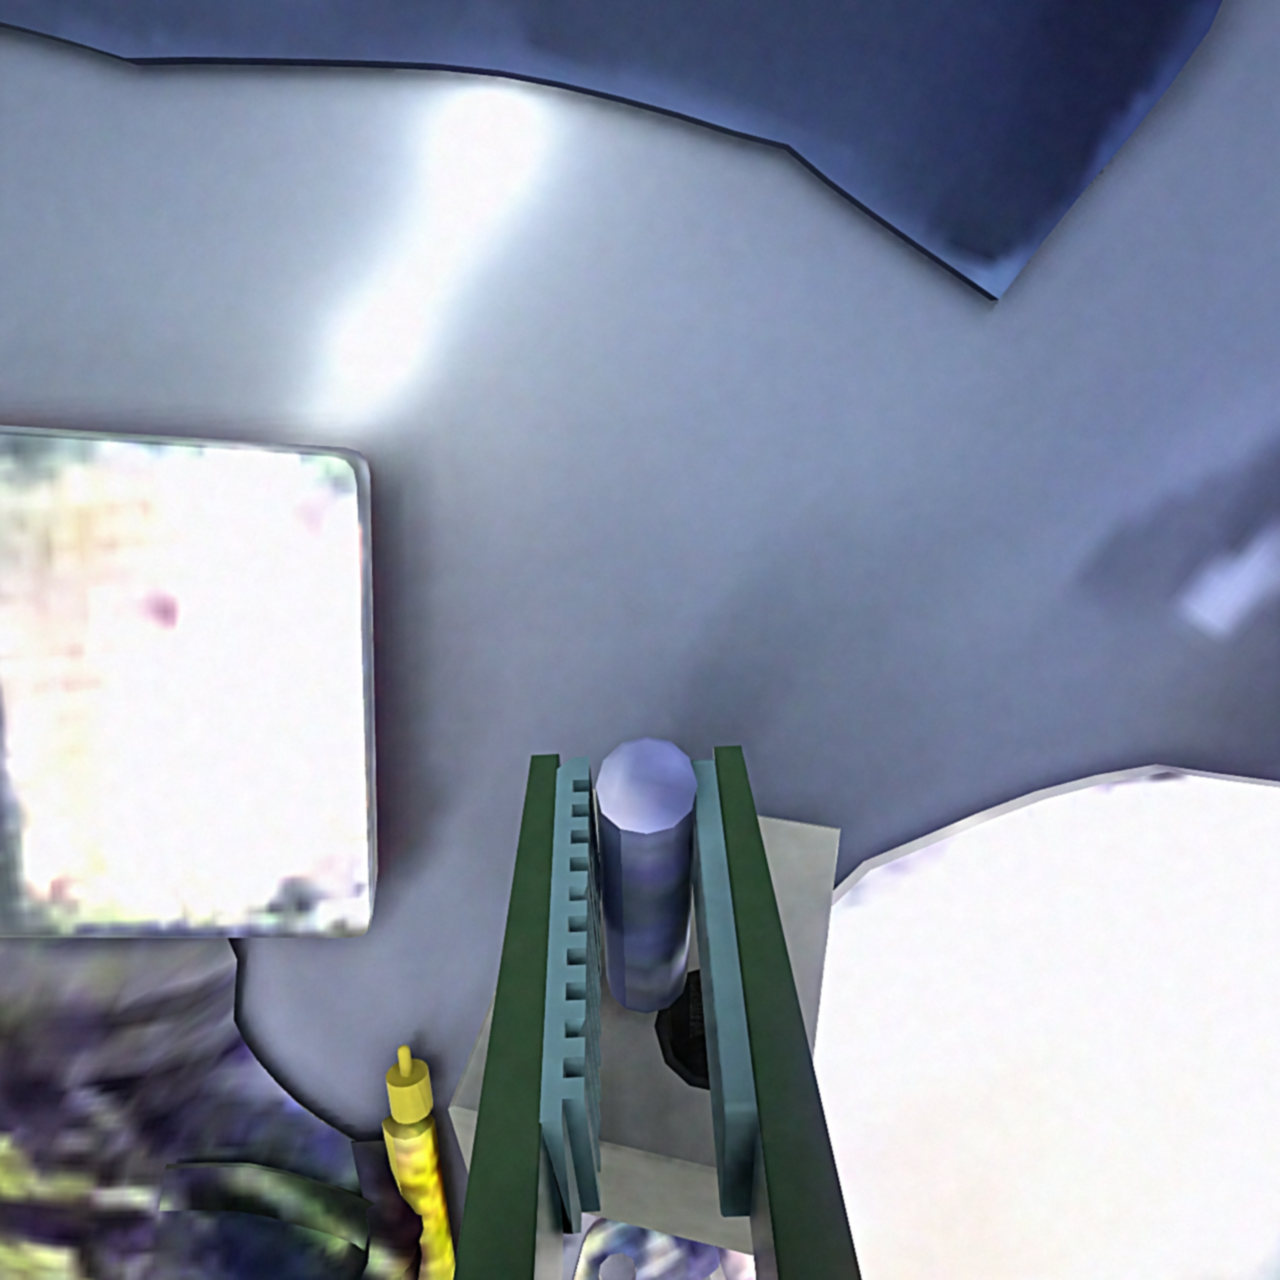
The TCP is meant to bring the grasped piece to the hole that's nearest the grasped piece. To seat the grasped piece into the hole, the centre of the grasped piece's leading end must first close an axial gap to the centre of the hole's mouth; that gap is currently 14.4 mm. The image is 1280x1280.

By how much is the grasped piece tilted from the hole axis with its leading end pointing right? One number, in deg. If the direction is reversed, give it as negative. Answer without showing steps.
-1
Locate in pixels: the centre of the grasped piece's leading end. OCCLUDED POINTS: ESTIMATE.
(647, 976)
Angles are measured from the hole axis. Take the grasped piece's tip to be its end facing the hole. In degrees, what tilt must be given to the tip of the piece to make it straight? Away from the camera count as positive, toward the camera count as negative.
-3°
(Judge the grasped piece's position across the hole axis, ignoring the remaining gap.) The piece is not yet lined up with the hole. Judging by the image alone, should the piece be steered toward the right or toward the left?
Toward the right
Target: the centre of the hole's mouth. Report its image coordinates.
(718, 1025)
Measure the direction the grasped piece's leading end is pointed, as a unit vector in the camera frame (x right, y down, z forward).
[0.01, 0.75, 0.67]
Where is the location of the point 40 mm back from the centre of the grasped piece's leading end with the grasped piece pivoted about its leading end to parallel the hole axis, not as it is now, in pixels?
(638, 795)
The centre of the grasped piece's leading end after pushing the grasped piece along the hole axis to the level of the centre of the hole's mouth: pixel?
(649, 1027)
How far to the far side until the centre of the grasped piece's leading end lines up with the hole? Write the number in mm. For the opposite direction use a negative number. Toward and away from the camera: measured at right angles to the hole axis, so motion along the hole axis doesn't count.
0
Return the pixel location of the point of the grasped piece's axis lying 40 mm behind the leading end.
(644, 807)
